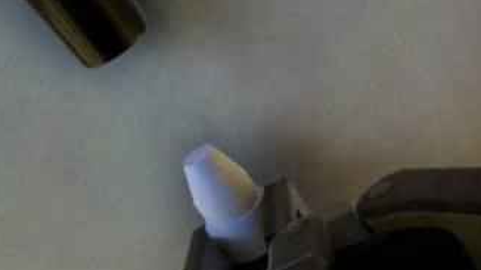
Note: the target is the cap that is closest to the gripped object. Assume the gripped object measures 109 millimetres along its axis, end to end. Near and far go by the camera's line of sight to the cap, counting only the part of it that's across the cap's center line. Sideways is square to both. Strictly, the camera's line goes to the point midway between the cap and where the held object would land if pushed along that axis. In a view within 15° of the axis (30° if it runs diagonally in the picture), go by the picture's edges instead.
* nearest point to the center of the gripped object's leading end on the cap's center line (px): [193, 150]
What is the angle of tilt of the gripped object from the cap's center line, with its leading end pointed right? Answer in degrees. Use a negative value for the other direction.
2
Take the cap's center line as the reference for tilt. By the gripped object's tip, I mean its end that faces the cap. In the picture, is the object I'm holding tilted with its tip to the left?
No
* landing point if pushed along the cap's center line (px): [118, 47]
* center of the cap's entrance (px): [115, 44]
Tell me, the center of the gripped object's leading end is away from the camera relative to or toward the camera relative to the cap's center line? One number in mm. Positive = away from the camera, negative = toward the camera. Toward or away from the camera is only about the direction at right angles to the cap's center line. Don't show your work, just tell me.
-3.2
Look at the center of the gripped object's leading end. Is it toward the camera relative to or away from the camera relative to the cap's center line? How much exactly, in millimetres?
3.2 mm toward
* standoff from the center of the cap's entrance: 31.2 mm
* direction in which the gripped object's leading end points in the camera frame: [-0.50, -0.75, -0.43]
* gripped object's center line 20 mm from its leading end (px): [241, 218]
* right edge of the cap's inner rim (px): [143, 23]
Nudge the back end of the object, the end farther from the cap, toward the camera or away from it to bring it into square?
Away from it
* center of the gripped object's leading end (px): [197, 155]
